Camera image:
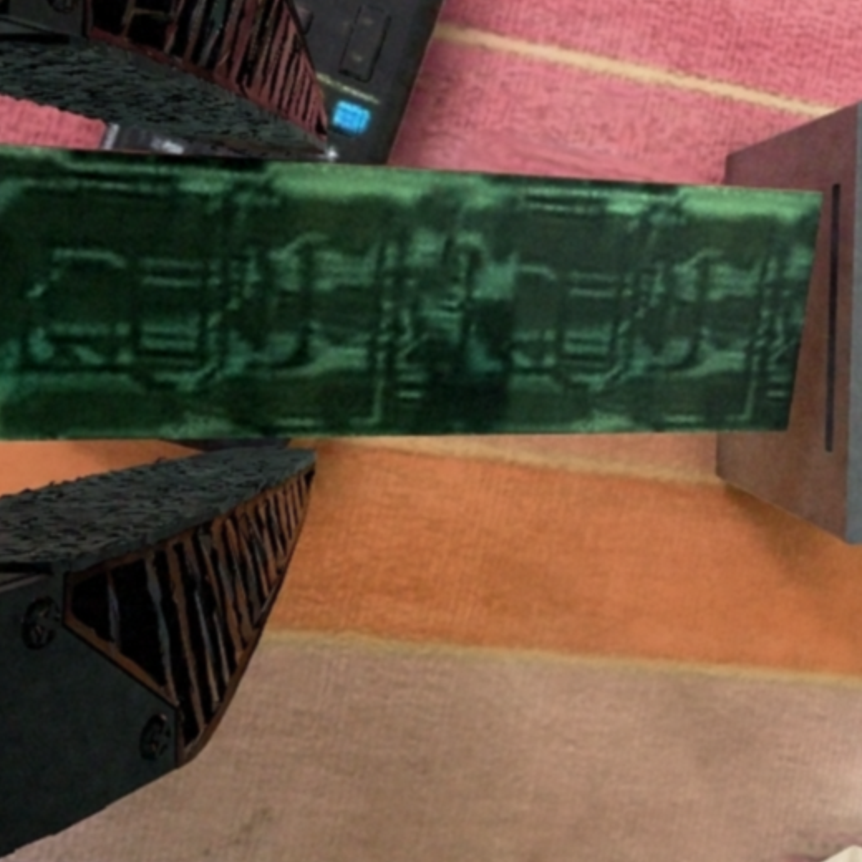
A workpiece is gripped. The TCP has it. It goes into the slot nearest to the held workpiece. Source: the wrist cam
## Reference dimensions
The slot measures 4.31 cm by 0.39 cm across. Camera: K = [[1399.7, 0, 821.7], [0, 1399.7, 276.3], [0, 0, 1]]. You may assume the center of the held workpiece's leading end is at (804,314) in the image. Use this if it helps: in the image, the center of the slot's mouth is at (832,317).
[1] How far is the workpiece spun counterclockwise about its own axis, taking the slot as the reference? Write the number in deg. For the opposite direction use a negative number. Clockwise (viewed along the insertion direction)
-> -19
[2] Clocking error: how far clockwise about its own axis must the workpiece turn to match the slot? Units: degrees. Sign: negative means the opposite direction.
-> -19
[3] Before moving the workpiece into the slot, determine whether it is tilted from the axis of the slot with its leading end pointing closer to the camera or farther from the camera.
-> Farther
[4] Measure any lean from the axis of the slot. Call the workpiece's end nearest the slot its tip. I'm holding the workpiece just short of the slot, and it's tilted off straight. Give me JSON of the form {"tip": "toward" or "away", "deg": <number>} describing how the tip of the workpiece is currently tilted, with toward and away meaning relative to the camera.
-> {"tip": "away", "deg": 5}
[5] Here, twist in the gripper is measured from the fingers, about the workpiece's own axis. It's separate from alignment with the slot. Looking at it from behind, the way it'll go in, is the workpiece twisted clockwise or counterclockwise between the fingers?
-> clockwise
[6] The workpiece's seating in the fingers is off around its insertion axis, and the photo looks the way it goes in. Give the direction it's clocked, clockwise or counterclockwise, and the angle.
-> clockwise, 18°
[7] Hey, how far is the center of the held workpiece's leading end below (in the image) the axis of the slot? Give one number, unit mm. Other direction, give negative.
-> 0
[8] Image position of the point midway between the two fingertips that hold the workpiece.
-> (294,300)
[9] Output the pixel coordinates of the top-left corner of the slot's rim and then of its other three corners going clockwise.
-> (832,184), (840,182), (832,453), (824,450)
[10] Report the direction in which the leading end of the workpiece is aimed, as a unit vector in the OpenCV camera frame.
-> [0.92, 0.03, 0.38]
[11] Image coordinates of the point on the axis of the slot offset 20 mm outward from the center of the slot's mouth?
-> (710,314)
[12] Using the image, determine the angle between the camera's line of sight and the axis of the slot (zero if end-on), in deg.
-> 72°
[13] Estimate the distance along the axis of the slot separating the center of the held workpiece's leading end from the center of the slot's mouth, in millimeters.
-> 5 mm
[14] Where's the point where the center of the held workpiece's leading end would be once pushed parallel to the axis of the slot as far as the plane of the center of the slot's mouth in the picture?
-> (832,314)
